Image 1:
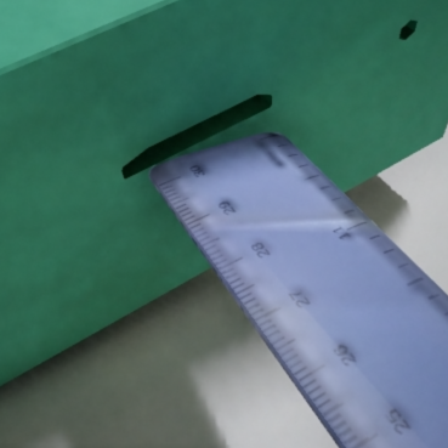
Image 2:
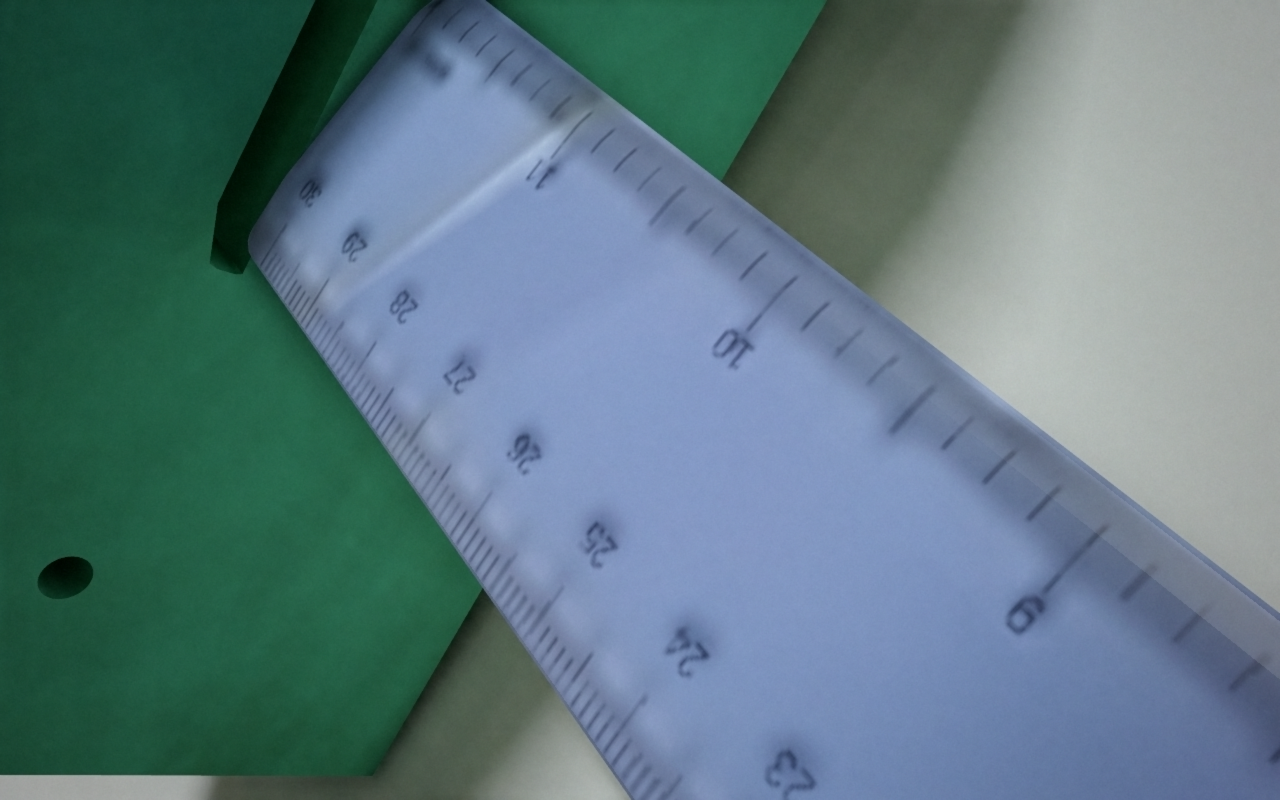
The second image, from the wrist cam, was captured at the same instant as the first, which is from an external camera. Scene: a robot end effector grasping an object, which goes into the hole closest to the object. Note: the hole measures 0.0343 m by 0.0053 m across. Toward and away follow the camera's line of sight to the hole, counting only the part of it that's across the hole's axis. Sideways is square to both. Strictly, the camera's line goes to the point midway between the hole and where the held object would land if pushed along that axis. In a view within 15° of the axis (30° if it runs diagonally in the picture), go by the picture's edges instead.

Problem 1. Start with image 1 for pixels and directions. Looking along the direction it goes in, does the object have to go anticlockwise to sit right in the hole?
Yes

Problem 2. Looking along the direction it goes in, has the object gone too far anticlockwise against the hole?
No

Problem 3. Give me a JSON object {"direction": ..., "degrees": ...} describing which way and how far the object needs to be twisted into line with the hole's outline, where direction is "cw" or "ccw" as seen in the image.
{"direction": "ccw", "degrees": 12}

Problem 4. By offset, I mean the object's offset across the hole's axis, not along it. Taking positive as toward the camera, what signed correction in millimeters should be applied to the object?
+3.5 mm

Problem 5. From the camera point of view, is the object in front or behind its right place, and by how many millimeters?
Behind, 3.5 mm
